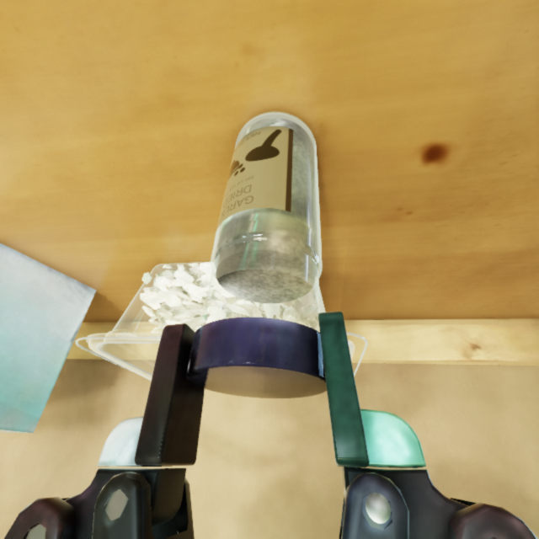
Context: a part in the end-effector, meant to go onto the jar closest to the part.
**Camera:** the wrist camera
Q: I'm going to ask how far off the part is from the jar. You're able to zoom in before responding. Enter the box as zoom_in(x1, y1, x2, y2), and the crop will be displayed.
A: zoom_in(150, 200, 390, 440)
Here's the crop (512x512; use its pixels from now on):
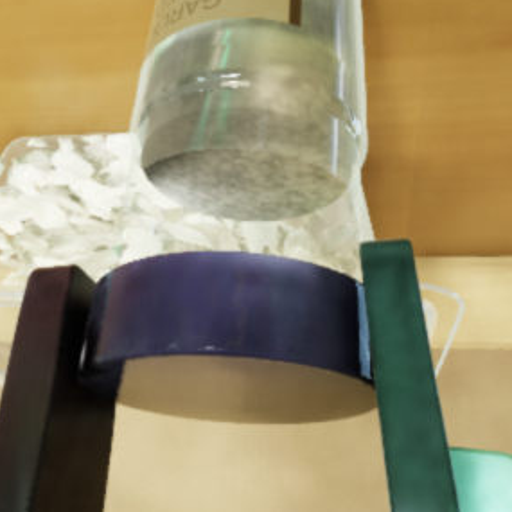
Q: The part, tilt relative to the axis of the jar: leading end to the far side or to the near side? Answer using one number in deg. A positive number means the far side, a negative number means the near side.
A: -1
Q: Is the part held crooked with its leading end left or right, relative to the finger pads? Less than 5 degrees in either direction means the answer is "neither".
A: neither
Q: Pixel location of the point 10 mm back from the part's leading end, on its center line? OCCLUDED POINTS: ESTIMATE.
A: (233, 375)
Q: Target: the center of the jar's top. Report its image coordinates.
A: (246, 172)
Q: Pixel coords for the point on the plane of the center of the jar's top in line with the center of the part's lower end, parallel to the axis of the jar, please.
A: (248, 181)
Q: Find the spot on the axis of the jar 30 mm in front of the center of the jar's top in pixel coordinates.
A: (231, 346)
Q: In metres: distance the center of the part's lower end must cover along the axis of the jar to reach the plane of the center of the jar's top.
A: 0.0233 m
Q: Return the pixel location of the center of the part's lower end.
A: (238, 309)
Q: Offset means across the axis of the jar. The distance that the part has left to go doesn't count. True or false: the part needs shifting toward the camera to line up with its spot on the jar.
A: True
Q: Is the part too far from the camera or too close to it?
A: Too far from the camera, by 3.0 mm.
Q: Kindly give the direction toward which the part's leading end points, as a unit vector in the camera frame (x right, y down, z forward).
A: [0.05, -0.83, 0.55]
